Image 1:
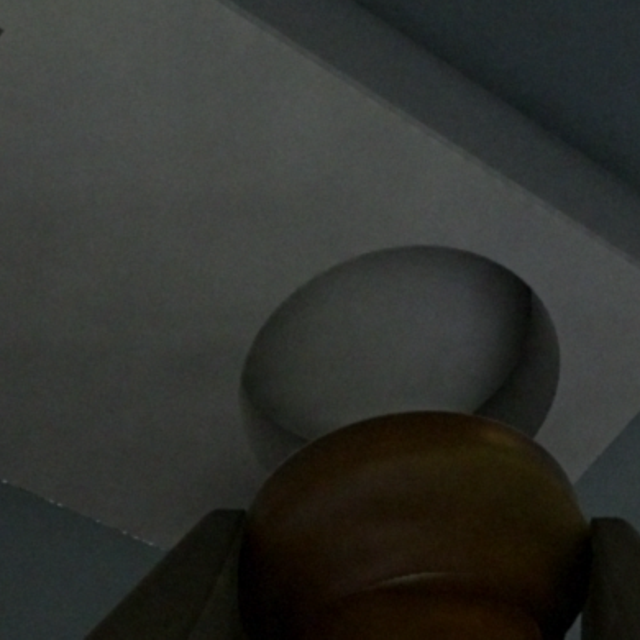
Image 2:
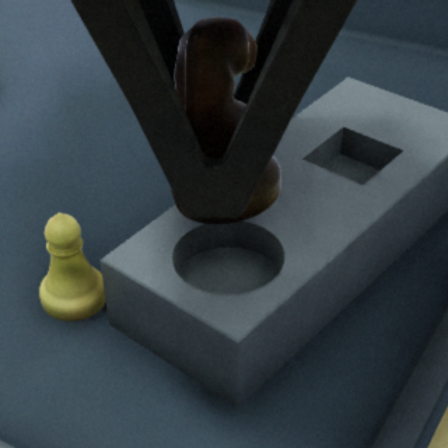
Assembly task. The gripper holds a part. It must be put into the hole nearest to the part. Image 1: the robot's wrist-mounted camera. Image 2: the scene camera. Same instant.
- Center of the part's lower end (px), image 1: [410, 527]
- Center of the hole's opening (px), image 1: [403, 386]
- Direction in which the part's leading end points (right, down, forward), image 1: [-0.12, -0.55, 0.83]
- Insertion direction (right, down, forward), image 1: [-0.21, -0.42, 0.88]
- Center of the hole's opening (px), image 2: [228, 255]
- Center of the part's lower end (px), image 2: [227, 195]
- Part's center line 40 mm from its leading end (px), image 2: [205, 52]
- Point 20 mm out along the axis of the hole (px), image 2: [228, 198]
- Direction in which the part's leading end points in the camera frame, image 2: [0.22, 0.74, 0.64]
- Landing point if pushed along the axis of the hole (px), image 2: [227, 248]
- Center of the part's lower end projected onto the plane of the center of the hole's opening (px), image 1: [373, 391]
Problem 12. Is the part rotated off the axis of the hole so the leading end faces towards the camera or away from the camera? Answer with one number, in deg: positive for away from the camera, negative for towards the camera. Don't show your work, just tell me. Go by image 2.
-5
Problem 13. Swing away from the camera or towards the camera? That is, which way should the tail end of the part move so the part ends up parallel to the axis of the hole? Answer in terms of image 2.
Towards
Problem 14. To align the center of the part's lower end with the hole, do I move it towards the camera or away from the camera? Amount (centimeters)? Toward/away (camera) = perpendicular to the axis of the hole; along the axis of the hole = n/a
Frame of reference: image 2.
Towards, 0.29 cm
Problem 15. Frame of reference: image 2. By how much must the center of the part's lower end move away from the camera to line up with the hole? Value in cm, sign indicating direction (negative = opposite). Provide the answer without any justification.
-0.29
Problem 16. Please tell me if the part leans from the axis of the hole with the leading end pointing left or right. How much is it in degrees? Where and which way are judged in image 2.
Right, 7°
